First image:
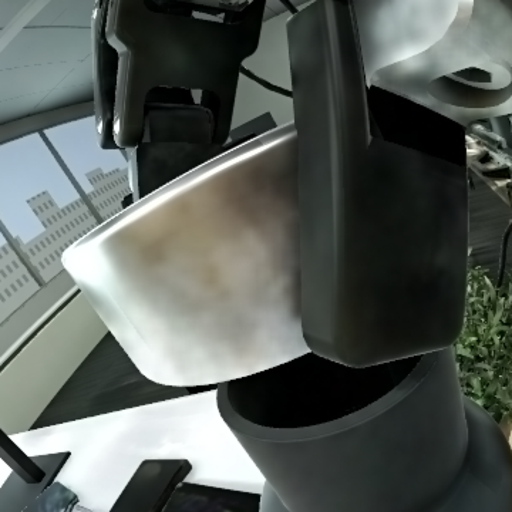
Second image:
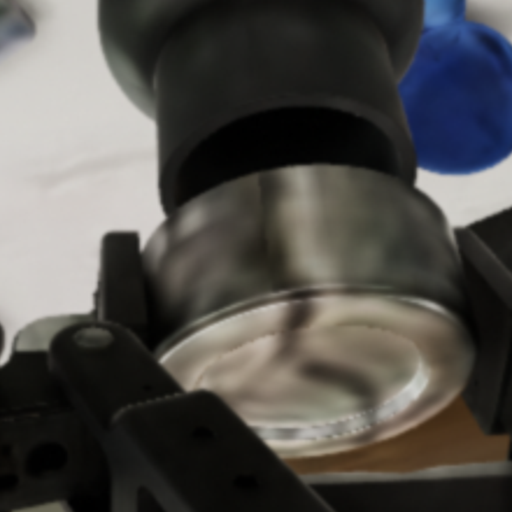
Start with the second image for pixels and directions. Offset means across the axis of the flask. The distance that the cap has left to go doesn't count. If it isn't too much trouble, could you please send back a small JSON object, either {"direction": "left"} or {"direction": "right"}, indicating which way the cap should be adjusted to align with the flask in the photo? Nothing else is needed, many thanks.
{"direction": "right"}

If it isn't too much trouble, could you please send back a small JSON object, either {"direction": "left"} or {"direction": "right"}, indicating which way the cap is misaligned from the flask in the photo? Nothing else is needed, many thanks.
{"direction": "left"}

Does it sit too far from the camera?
Yes.

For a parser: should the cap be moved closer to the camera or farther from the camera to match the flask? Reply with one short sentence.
It should be moved closer to the camera.

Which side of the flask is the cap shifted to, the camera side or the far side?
The far side, 2 mm.
